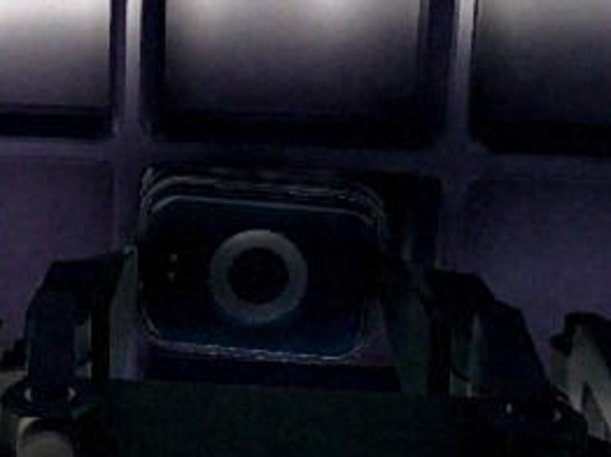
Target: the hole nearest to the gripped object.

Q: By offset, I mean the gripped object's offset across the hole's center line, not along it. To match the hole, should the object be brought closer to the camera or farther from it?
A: Farther
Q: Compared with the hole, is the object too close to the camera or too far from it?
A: Too close
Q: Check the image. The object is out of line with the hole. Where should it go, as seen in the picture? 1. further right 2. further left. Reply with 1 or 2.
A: 1
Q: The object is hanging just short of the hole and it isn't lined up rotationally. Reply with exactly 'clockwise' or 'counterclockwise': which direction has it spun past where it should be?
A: clockwise
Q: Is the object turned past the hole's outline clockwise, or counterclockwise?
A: clockwise
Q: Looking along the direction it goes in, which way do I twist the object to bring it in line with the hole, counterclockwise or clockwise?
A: Twist it 3° counterclockwise.
